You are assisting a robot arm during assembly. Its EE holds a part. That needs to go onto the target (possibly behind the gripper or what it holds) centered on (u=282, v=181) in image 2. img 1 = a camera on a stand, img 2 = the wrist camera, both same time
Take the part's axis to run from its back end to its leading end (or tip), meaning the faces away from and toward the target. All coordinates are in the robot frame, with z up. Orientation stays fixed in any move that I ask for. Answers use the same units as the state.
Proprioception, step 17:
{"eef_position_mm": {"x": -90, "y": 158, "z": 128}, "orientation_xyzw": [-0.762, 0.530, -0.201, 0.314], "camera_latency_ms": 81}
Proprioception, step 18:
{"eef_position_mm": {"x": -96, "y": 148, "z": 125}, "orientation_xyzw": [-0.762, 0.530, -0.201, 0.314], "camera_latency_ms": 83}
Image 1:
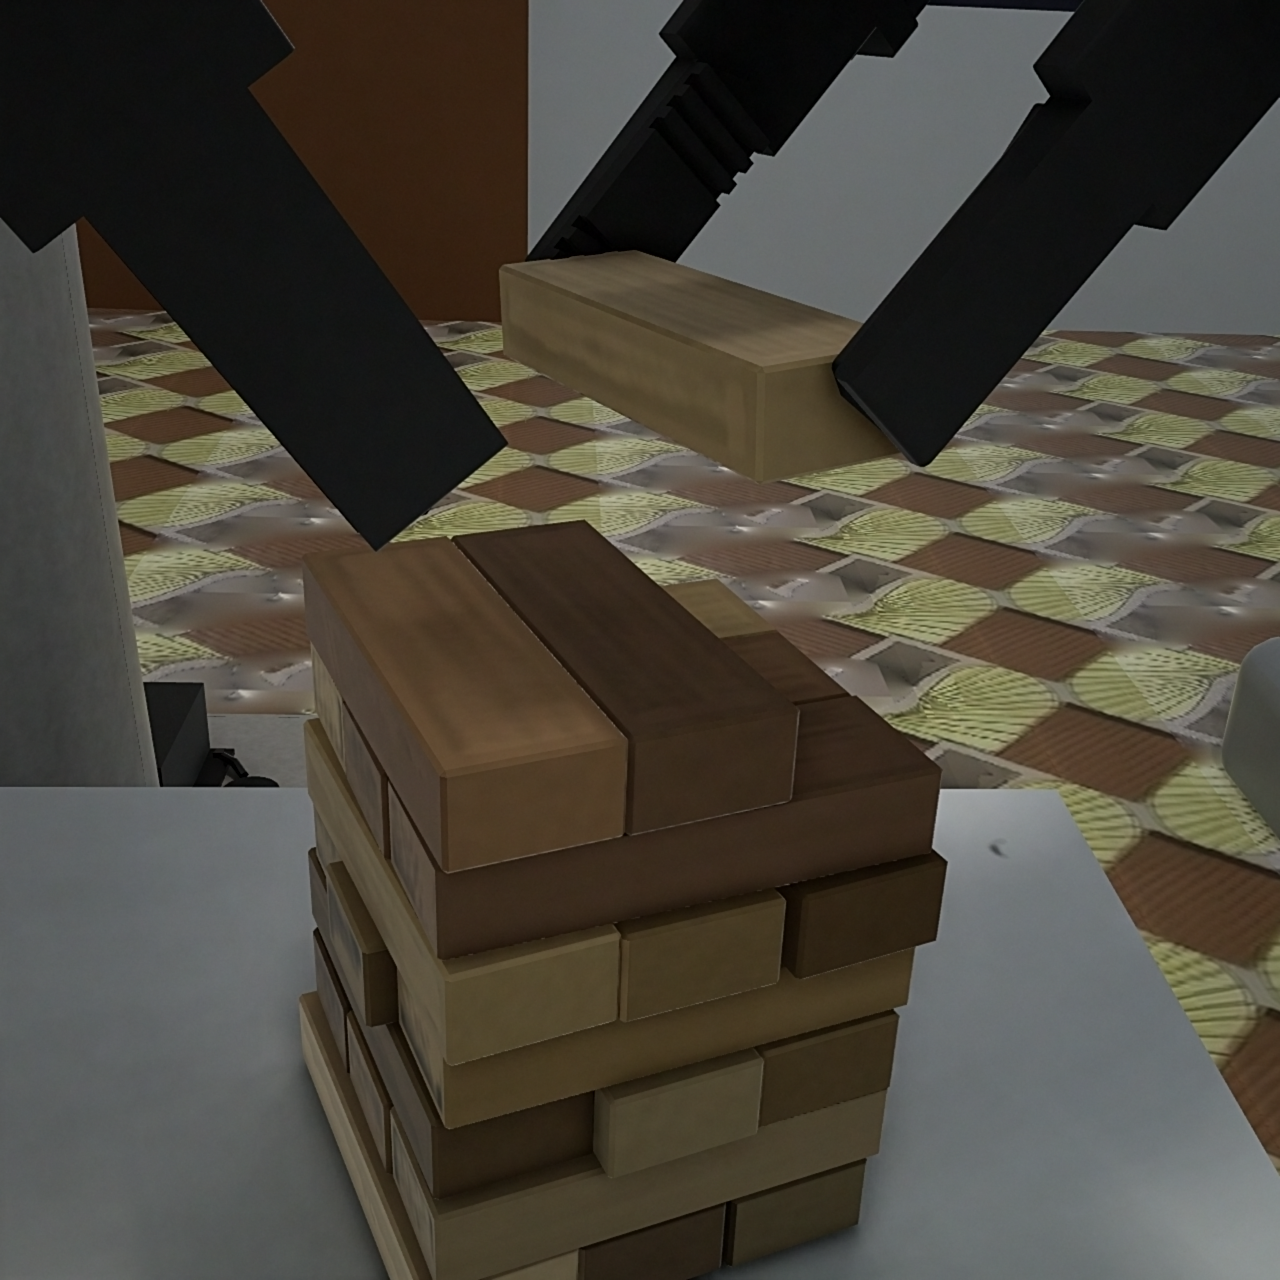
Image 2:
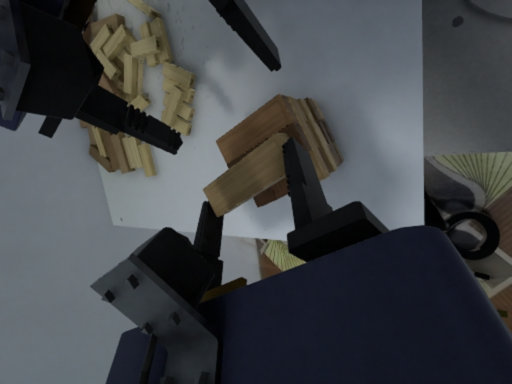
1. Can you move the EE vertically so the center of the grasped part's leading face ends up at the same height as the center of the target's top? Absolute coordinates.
{"x": -96, "y": 148, "z": 85}
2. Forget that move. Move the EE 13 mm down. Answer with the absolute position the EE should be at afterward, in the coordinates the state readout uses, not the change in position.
{"x": -96, "y": 148, "z": 112}
